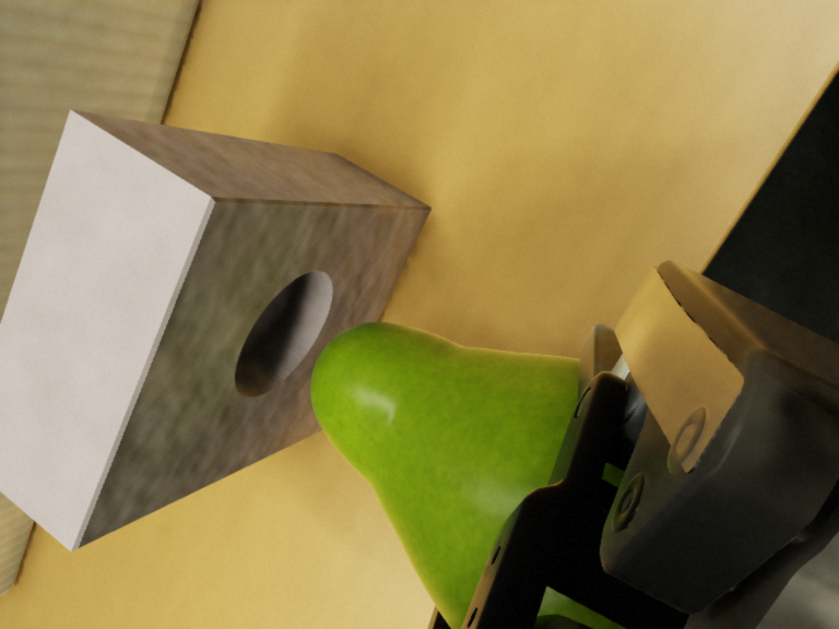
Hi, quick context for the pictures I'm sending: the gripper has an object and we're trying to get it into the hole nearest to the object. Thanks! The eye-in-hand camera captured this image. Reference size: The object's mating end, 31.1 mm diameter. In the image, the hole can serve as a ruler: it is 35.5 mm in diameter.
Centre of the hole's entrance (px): (286, 335)
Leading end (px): (328, 354)
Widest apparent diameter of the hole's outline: 148 px
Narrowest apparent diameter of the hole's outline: 60 px
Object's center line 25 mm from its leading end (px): (413, 412)
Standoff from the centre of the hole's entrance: 12.5 mm
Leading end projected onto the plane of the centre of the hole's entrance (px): (287, 328)
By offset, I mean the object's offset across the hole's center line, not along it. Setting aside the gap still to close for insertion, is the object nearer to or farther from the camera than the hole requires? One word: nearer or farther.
nearer
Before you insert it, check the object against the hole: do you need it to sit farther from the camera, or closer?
Farther
